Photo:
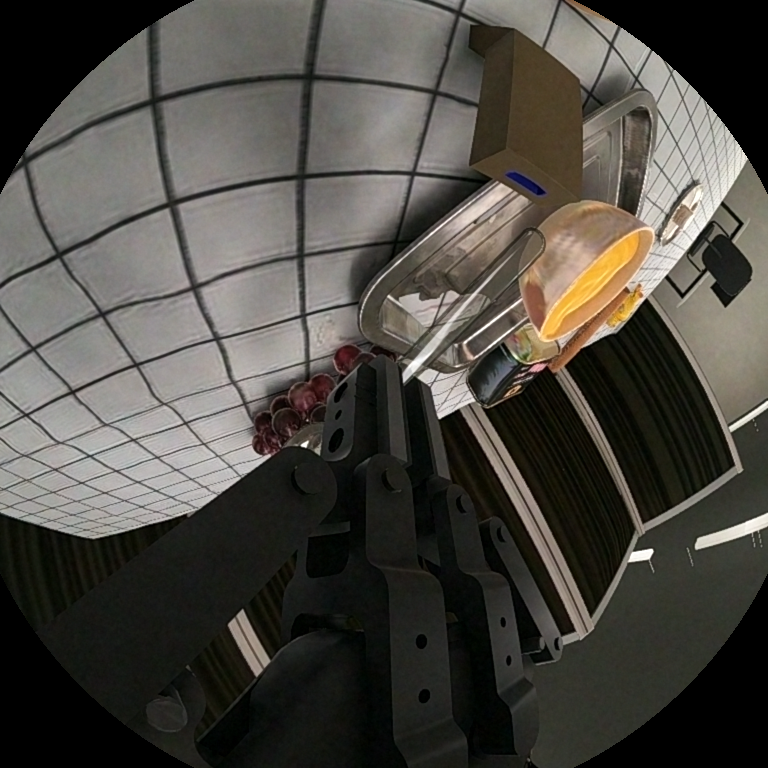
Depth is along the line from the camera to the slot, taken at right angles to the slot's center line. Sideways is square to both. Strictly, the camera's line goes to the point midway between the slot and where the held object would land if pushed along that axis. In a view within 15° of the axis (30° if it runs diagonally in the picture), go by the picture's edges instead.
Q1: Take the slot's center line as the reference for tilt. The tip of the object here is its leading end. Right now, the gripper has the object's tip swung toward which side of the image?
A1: Right
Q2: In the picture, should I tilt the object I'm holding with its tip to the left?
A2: Yes
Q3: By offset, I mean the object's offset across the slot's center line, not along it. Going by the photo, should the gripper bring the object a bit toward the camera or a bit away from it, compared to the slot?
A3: A bit toward the camera, 5 mm.
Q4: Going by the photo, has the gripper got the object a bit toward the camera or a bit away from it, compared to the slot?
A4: A bit away from the camera, 5 mm.
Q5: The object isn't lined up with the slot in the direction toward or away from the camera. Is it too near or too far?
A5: Too far
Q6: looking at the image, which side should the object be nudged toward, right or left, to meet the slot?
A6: left
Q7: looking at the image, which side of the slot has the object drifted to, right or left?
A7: right
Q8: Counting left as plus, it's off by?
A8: -6 mm
